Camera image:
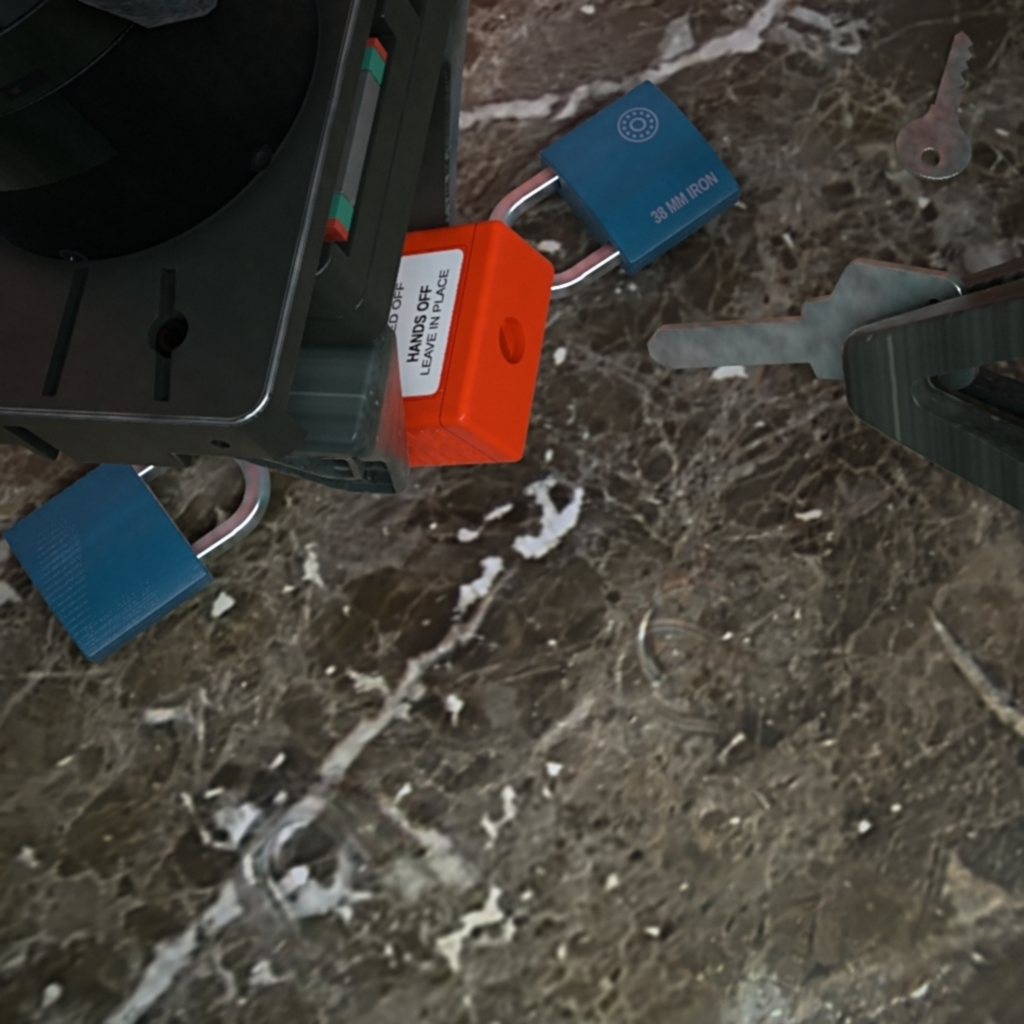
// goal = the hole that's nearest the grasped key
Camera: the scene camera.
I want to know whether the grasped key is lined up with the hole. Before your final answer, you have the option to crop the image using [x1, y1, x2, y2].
[410, 120, 920, 630]
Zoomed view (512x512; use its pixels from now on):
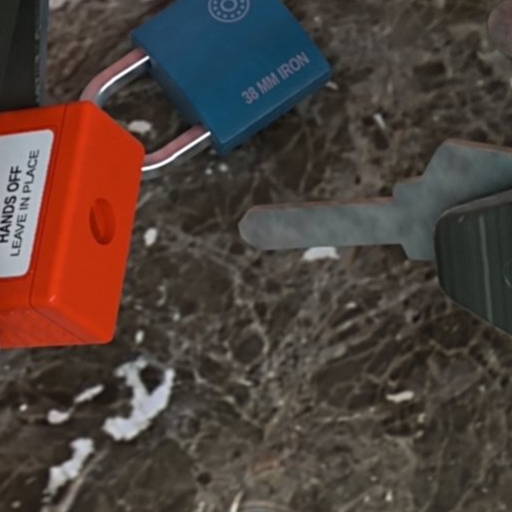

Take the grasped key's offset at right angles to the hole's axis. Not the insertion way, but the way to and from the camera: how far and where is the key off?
1.7 mm too close to the camera

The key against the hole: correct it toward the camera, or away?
away

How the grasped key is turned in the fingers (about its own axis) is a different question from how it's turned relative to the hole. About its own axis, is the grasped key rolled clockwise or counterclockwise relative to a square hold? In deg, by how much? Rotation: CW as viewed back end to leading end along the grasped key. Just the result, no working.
3° clockwise

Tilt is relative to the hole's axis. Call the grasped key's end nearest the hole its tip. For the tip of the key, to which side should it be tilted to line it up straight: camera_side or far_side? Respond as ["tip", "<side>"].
["tip", "camera_side"]

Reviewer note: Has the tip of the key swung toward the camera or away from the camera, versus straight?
The tip has swung 3° away from the camera.

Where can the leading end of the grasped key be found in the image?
(242, 228)

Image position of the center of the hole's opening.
(102, 221)

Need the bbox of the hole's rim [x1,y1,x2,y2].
[89, 197, 115, 245]

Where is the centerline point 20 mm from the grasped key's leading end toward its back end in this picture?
(349, 222)

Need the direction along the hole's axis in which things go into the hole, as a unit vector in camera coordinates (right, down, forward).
[-0.83, 0.03, 0.56]

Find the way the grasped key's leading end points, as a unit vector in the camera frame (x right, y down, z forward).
[-0.80, -0.01, 0.60]

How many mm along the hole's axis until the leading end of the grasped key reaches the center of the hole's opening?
28.6 mm

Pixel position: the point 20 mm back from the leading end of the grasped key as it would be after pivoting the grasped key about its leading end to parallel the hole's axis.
(351, 218)

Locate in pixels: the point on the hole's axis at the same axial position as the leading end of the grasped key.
(245, 207)

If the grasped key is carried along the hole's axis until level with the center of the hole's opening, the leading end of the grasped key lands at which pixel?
(99, 241)
